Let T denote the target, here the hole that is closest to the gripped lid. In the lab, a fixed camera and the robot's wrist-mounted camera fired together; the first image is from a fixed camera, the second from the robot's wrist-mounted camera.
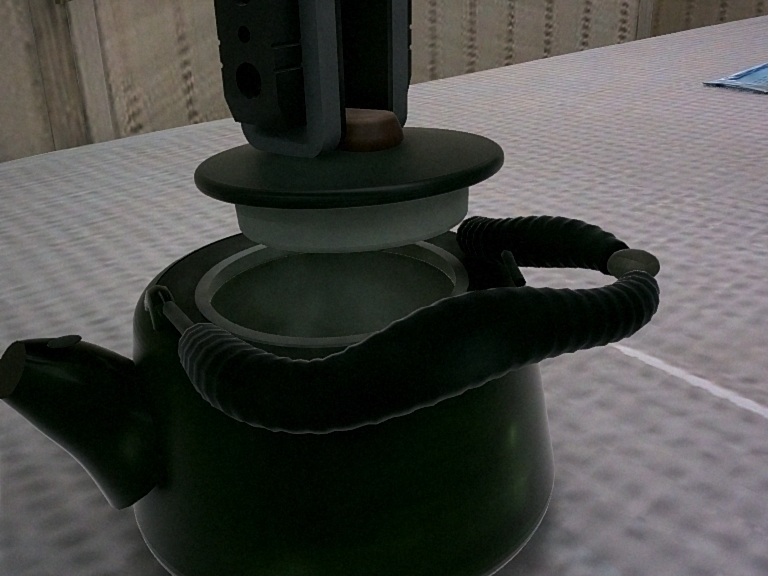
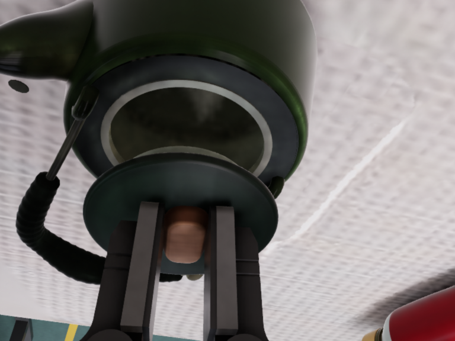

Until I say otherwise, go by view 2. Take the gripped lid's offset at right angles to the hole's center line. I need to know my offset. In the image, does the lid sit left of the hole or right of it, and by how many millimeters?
Right of it, 0.7 mm
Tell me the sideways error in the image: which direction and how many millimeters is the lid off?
Right, 0.7 mm
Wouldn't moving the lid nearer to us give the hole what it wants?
Yes
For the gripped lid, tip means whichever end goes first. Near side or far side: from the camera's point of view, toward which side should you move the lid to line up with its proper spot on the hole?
Near side
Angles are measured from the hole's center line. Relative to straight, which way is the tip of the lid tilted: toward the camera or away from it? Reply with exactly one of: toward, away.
away
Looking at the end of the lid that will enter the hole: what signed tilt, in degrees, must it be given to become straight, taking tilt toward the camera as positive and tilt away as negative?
3°
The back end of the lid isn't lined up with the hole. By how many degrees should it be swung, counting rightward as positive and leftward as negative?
-2°
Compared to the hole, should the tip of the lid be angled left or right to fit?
Right.
